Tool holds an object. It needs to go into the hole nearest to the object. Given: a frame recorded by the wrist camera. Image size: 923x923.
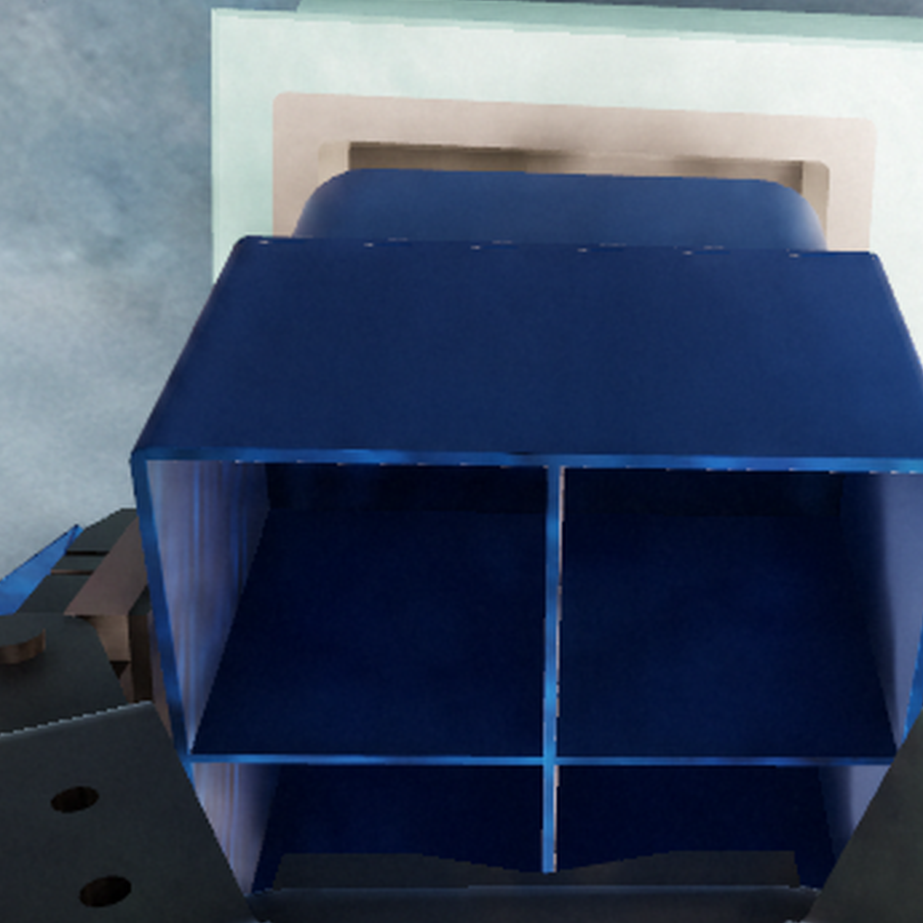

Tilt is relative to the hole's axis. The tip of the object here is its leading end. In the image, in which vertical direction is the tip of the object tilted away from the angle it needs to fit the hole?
Up

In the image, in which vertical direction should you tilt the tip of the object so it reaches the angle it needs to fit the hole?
Down

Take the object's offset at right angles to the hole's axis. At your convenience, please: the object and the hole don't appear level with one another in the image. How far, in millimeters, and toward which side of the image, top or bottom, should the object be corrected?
Toward the bottom, 3.2 mm
